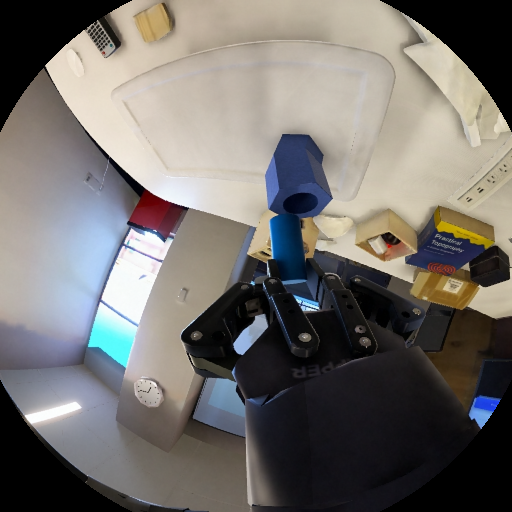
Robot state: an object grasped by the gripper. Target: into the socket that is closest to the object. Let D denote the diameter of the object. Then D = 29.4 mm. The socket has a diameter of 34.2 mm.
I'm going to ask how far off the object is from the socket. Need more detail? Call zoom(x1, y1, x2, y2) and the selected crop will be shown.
zoom(200, 160, 350, 310)
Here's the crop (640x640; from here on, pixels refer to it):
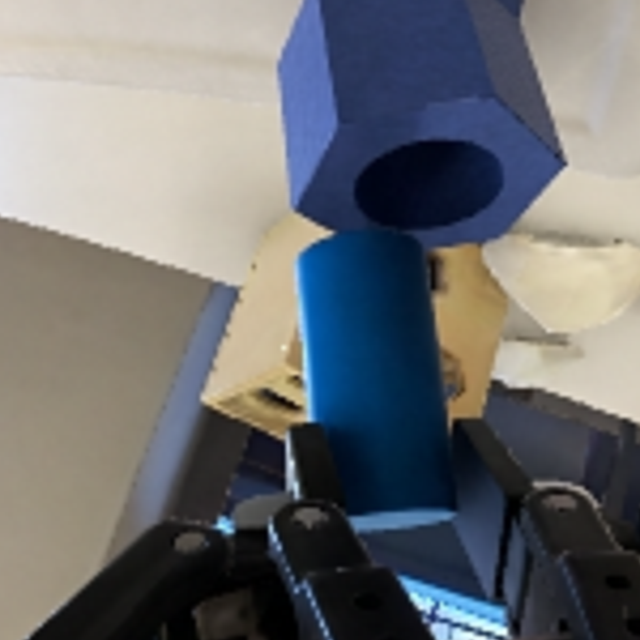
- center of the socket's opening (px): (429, 187)
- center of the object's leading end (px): (360, 258)
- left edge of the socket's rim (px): (354, 198)
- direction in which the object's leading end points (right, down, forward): [-0.05, -0.96, 0.26]
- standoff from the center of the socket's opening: 11.3 mm
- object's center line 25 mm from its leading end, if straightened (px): (373, 359)
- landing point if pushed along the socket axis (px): (355, 216)
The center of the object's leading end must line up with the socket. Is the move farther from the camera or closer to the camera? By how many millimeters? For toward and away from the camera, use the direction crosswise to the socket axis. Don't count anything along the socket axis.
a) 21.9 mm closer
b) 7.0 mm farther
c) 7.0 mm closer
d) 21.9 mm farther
c
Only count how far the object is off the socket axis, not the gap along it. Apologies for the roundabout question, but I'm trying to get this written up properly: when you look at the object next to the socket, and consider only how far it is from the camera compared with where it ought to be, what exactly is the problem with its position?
It's too far from the camera
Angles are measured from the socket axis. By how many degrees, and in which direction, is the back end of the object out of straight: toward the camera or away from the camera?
6°, away from the camera
